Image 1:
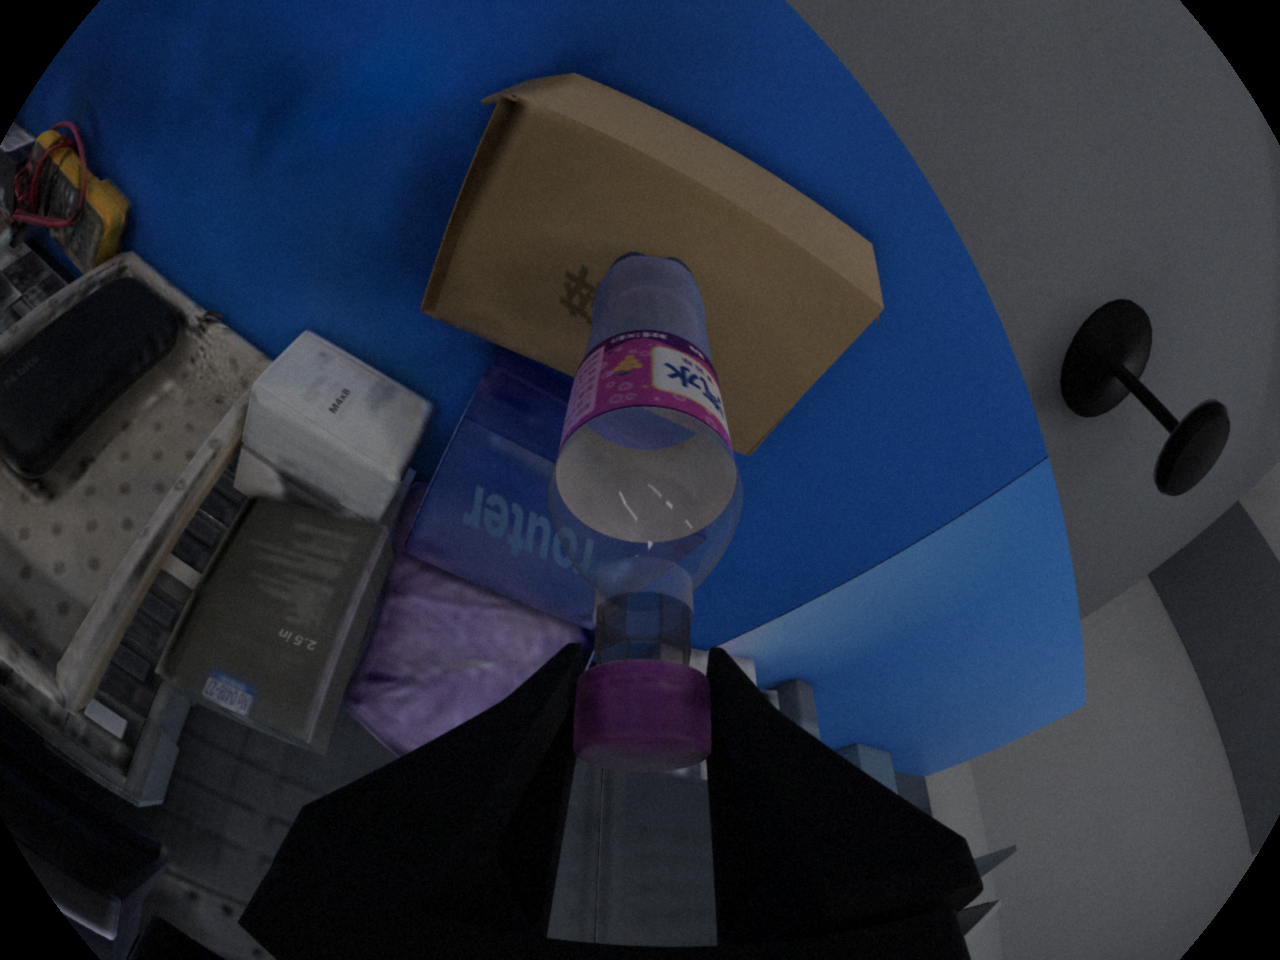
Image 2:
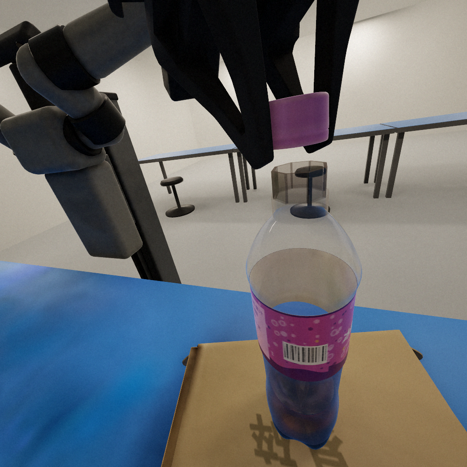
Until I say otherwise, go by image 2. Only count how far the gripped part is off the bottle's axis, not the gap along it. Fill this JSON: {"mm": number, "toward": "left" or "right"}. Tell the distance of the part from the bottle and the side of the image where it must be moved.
{"mm": 3, "toward": "right"}

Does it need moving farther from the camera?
No.
